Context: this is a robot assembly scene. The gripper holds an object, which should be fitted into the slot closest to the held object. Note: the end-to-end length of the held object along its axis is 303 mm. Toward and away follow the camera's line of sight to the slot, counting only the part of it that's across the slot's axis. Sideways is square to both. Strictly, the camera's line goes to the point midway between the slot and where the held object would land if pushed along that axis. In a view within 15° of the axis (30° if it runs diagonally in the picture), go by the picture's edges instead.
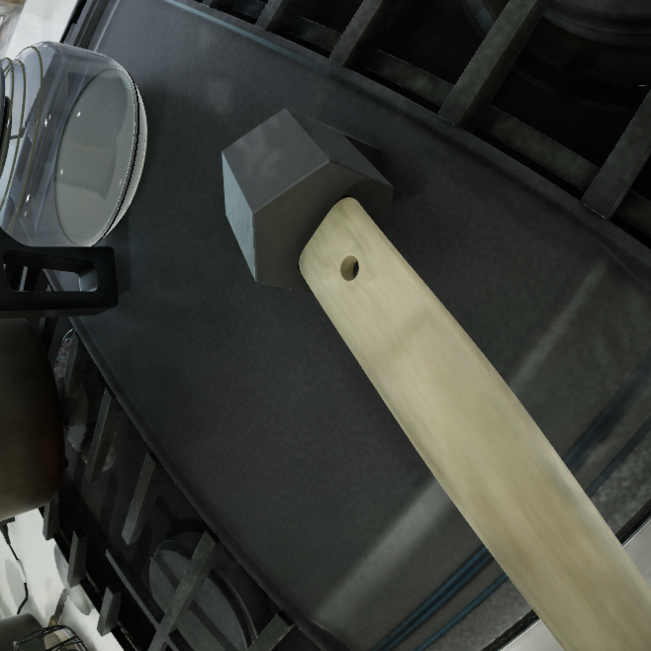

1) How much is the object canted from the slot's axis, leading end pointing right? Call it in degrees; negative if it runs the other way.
-1
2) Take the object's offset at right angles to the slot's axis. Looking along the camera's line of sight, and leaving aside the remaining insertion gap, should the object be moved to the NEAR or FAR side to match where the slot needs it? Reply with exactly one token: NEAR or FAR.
FAR
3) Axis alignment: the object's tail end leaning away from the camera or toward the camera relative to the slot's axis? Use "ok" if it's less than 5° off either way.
away
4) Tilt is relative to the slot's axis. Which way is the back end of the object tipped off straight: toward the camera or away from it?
The back end is tipped away from the camera.
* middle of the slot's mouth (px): [324, 235]
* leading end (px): [323, 230]
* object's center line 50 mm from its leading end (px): [422, 370]
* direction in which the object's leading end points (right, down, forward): [-0.52, -0.71, 0.48]
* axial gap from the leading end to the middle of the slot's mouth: 3.1 mm
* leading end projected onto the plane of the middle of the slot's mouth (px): [319, 224]
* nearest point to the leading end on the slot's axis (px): [328, 241]
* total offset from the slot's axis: 4.4 mm
